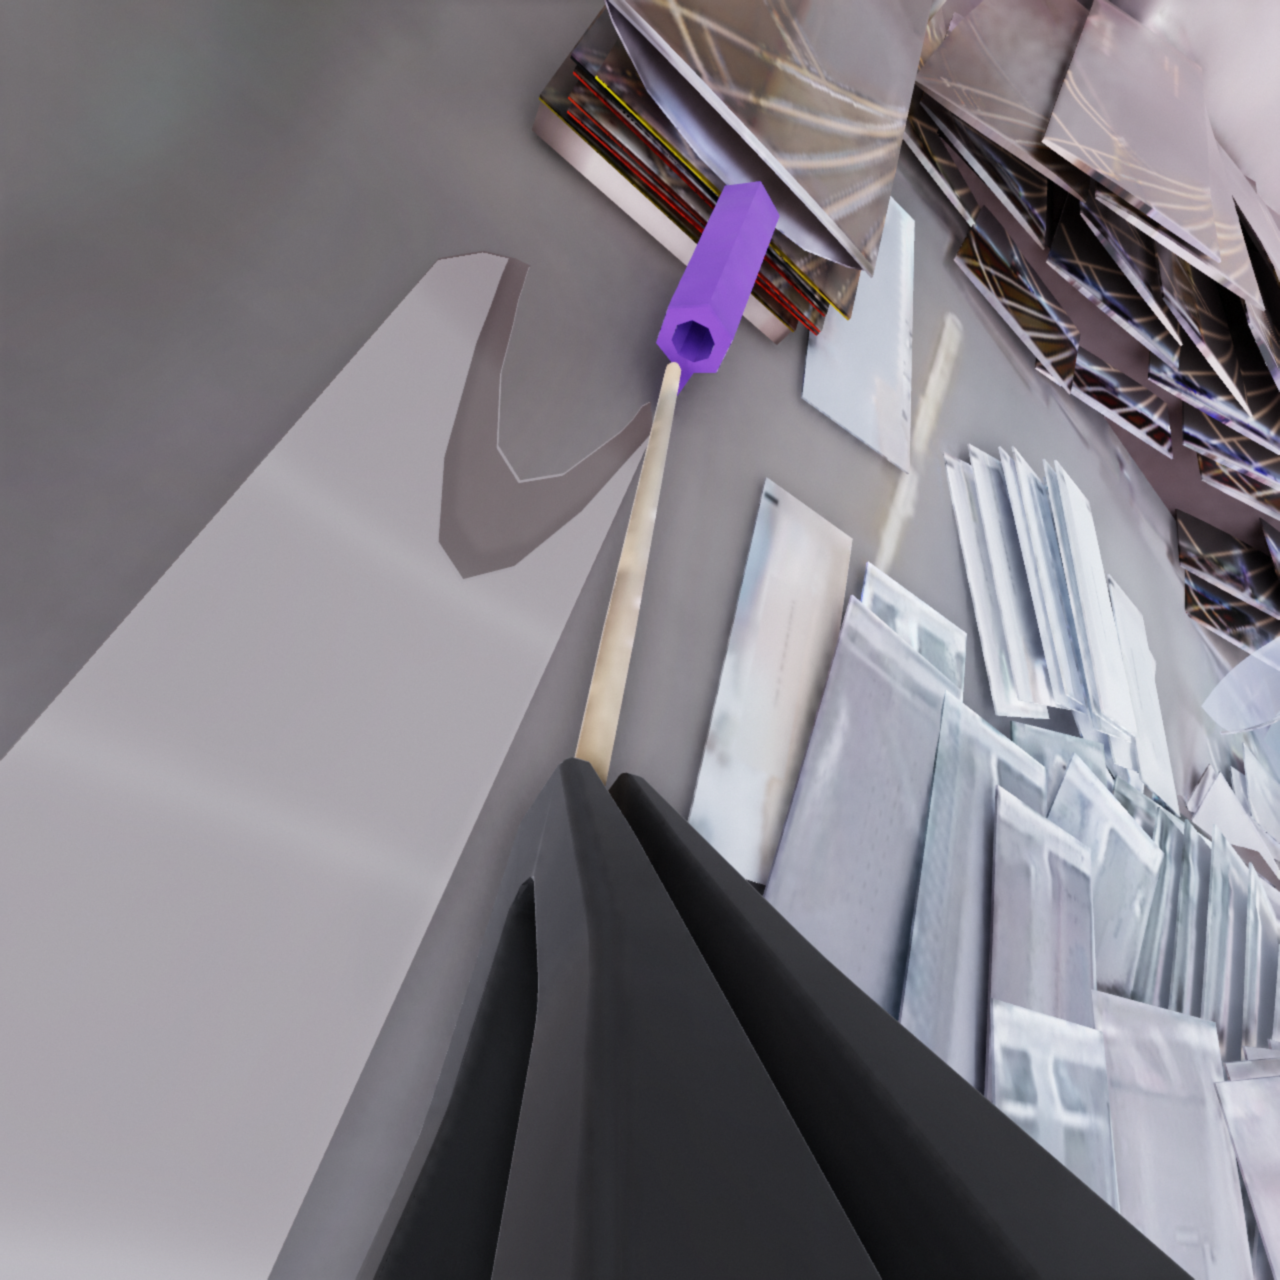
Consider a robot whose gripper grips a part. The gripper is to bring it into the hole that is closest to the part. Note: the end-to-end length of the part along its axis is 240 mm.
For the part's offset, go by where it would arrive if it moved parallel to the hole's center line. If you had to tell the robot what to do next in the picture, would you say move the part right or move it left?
I'd say move it right.
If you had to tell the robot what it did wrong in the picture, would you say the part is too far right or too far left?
I'd say it's too far left.
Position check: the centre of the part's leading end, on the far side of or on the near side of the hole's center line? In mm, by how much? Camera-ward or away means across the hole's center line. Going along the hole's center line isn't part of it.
Far side, 5 mm
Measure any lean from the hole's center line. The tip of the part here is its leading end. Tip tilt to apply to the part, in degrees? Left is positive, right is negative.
-8.0°
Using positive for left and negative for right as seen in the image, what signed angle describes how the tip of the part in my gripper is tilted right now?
8.0°
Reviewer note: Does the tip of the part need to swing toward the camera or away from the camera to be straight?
The tip needs to swing 2.4° toward the camera.
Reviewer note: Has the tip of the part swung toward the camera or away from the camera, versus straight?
The tip has swung 2.4° away from the camera.
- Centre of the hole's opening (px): [692, 342]
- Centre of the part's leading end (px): [674, 366]
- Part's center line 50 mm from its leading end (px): [630, 574]
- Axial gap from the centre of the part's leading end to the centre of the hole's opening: 3 mm
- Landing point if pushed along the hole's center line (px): [677, 357]
